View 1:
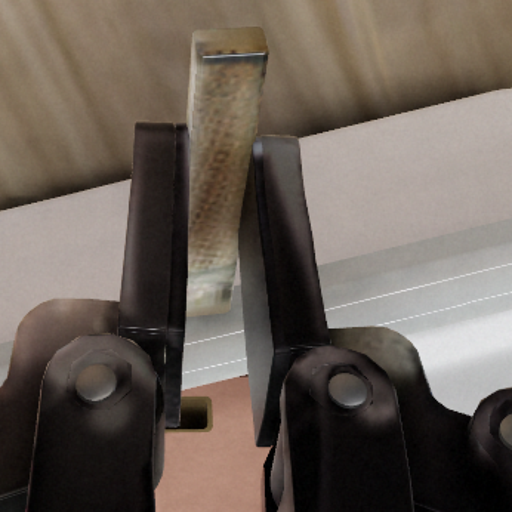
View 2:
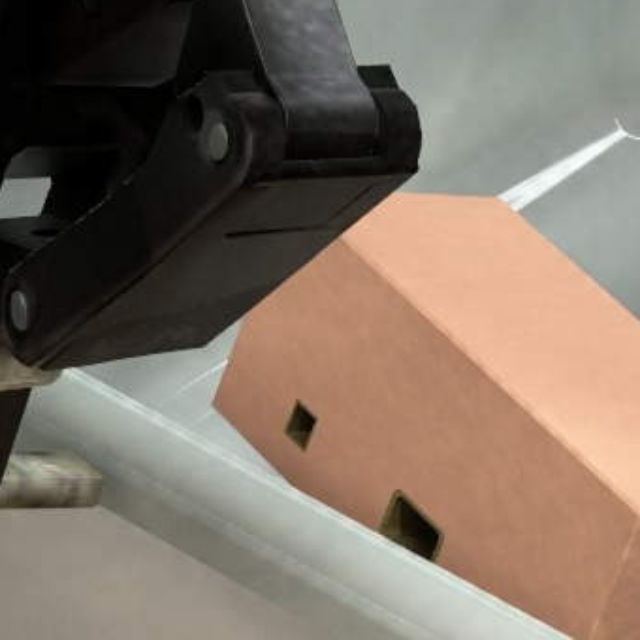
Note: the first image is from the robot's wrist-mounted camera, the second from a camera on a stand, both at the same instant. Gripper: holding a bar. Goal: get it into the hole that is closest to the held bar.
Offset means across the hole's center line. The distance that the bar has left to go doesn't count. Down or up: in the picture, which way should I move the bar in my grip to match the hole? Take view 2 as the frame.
down
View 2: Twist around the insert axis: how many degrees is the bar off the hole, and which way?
7°, counterclockwise
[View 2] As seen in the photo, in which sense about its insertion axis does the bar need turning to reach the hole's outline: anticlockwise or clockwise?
clockwise
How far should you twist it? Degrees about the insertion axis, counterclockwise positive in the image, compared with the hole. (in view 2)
-7
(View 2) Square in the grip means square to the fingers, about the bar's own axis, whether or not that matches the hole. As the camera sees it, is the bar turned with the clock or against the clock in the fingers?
against
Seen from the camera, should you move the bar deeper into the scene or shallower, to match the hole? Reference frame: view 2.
Deeper
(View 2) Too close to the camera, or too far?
Too close.
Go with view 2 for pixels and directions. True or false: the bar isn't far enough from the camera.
True
